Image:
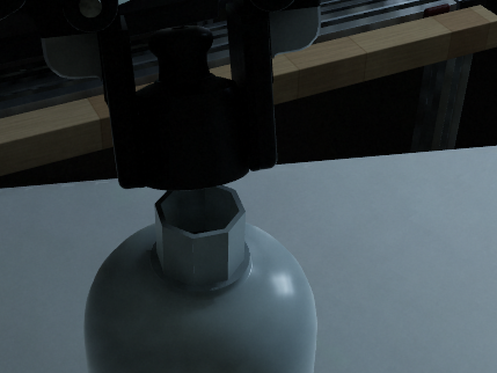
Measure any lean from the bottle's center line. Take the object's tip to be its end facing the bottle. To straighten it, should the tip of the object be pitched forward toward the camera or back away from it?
The tip should be pitched back away from the camera.

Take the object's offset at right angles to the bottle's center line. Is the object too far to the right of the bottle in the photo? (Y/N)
N

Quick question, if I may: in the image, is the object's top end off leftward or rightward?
It is off 5.6° leftward.

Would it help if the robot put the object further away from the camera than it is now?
No
